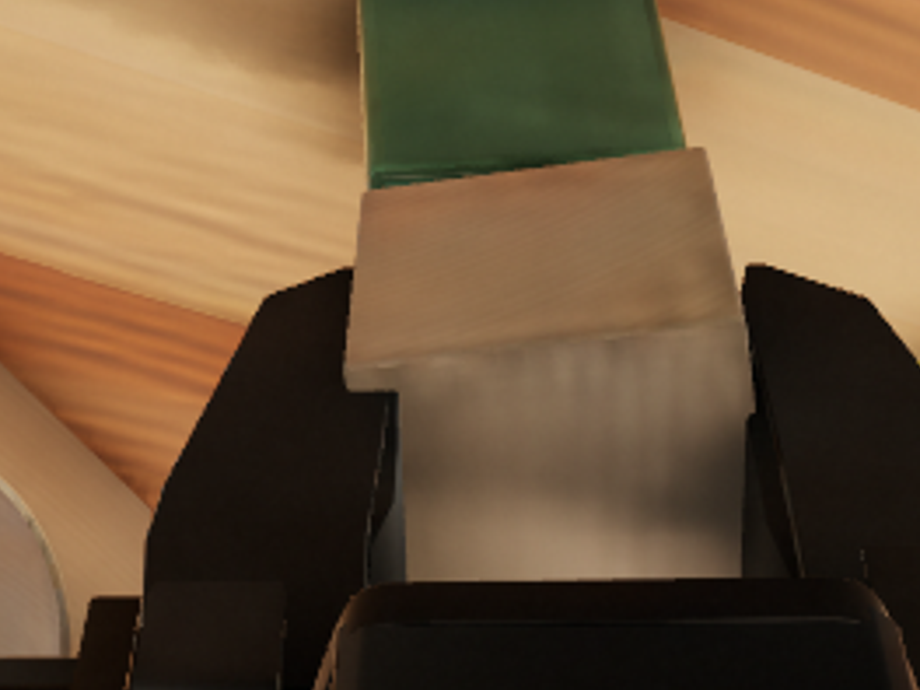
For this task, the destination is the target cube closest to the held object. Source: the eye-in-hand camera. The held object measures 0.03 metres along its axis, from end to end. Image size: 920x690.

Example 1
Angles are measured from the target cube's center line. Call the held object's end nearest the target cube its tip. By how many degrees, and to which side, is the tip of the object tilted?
2° to the right
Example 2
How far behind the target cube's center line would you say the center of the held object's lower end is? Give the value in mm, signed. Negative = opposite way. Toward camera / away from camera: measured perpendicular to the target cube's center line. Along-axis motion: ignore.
-4.8
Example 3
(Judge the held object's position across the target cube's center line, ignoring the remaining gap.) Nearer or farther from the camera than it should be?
nearer
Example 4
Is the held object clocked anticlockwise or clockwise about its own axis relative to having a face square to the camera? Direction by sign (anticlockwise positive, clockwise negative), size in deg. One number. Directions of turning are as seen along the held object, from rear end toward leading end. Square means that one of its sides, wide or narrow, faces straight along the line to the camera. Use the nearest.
4
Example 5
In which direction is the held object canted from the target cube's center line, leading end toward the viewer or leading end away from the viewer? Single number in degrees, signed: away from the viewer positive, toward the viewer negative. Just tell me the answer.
19
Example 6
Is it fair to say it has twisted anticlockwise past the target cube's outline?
Yes
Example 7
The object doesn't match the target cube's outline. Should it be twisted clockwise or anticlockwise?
clockwise
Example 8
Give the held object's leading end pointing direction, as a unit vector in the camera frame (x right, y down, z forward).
[0.05, -0.42, 0.91]
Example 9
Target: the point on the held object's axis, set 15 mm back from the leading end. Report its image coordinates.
(560, 401)
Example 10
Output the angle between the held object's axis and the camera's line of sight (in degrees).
30°
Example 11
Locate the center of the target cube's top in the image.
(527, 275)
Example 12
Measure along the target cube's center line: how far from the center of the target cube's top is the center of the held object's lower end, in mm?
8.8 mm
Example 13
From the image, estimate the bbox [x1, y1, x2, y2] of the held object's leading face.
[360, 141, 738, 466]
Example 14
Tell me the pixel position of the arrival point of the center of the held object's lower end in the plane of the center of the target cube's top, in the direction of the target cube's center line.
(543, 237)
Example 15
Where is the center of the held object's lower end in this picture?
(553, 310)
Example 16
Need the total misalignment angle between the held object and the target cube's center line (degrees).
20°
